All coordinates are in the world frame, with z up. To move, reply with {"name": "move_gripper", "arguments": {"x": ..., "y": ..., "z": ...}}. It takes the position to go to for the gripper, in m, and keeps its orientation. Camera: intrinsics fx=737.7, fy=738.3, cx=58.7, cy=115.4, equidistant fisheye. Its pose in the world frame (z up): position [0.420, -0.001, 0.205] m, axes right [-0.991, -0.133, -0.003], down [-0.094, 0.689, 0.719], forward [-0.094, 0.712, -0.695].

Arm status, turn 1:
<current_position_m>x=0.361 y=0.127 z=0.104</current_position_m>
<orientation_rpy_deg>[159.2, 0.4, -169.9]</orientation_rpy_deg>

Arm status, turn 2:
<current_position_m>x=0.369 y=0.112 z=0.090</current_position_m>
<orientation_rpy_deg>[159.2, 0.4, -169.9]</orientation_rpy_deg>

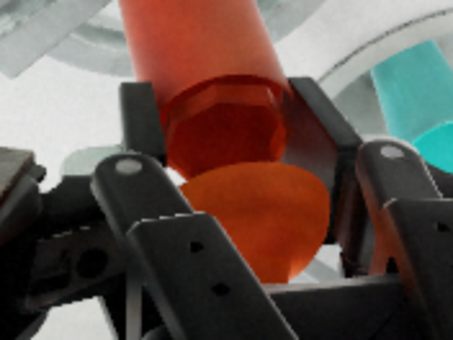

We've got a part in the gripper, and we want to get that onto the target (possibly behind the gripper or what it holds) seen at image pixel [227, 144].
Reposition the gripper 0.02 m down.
{"name": "move_gripper", "arguments": {"x": 0.369, "y": 0.112, "z": 0.070}}

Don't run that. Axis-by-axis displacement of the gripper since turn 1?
x=0.008 y=-0.015 z=-0.014

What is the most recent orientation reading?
[159.2, 0.4, -169.9]

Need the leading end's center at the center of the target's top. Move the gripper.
{"name": "move_gripper", "arguments": {"x": 0.367, "y": 0.116, "z": 0.068}}
